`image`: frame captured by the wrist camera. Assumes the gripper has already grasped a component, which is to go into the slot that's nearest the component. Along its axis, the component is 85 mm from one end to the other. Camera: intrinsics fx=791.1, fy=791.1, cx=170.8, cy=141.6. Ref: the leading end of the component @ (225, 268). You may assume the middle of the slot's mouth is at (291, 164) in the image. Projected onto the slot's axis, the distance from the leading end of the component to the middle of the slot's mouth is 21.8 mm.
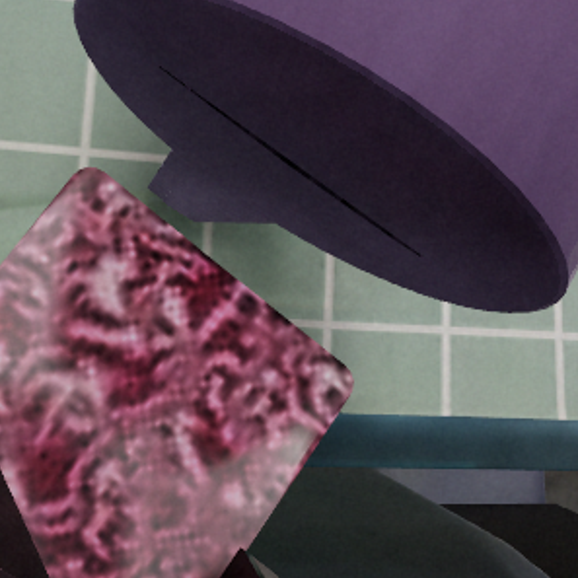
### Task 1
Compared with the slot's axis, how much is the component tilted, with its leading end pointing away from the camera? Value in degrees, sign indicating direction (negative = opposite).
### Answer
-3
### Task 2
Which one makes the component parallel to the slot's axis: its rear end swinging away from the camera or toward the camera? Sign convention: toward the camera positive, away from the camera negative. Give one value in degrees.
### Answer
3
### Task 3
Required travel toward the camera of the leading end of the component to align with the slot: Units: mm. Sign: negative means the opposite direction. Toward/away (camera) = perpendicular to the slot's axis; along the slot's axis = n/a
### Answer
-5
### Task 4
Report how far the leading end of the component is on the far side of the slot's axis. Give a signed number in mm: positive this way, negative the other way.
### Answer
-5
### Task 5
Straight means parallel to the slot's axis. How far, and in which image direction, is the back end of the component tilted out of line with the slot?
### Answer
4° to the left
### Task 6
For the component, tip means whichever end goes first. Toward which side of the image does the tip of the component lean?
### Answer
Right
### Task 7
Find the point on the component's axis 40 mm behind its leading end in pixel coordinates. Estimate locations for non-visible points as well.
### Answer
(64, 484)
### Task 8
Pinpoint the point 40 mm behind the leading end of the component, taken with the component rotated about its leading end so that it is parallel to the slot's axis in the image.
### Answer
(78, 499)
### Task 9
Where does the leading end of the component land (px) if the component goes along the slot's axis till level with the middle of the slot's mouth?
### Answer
(296, 157)
